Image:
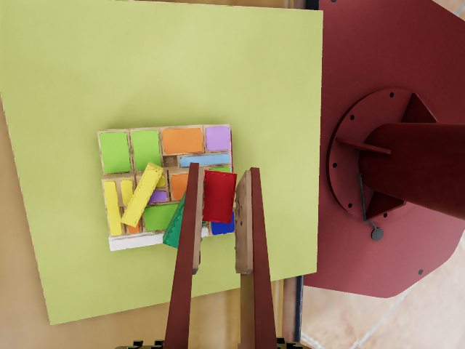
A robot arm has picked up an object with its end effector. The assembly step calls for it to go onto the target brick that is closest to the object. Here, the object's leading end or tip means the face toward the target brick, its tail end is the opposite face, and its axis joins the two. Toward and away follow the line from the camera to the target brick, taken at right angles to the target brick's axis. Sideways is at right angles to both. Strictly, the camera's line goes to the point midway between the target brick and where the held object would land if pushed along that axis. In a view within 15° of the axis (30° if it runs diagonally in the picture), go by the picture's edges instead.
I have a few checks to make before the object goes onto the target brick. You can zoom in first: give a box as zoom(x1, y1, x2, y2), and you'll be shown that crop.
zoom(120, 110, 300, 290)
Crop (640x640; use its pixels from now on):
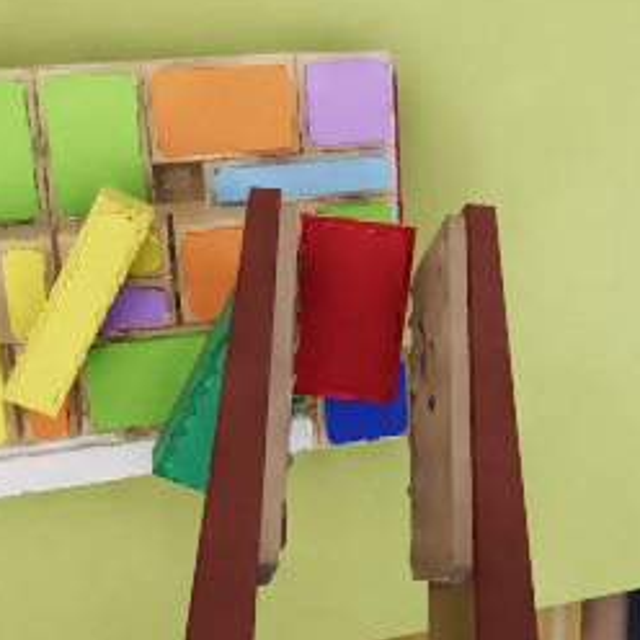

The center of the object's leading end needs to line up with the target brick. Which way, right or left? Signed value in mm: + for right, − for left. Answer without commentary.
-18.0

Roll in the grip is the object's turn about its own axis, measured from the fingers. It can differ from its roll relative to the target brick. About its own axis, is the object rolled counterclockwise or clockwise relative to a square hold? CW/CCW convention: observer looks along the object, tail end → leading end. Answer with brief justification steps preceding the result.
Across its leading end, its midline runs from (285, 294) to (396, 306)
Square in the fingers, that would run from (285, 296) to (396, 304)
So it's rolled about 2° clockwise
Answer: Clockwise

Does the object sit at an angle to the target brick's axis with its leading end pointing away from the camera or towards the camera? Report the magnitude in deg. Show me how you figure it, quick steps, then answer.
Leading end at (341, 300)
10 mm back along its center line: (347, 310)
If it were straight, that would be at (355, 320)
The difference has a component of 12.2 px towards the camera
At about 7.15 px/mm, that's 12.2 / 7.15 = 1.7 mm
Its tail end leans asin(1.7 / 10) = 10° that way, so its leading end points away from the camera
Answer: Away, 10 deg

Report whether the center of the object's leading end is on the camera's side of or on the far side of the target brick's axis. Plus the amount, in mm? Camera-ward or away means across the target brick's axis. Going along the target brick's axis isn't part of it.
Camera's side, 10.1 mm

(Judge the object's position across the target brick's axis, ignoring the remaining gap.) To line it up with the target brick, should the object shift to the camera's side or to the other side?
the other side

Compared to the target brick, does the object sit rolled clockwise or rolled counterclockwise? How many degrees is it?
Counterclockwise, 19 deg

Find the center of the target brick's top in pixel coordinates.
(249, 403)

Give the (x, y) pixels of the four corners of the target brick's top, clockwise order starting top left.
(251, 295), (336, 331), (247, 506), (161, 476)

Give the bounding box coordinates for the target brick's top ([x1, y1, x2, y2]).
[161, 295, 336, 506]

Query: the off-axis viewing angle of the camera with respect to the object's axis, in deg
9 deg

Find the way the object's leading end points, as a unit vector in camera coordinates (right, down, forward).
[-0.14, -0.06, 0.99]

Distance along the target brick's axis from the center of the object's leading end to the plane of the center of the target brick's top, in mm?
4.7 mm

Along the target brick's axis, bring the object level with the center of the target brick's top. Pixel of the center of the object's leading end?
(335, 292)

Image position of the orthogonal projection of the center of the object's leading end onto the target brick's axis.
(252, 415)
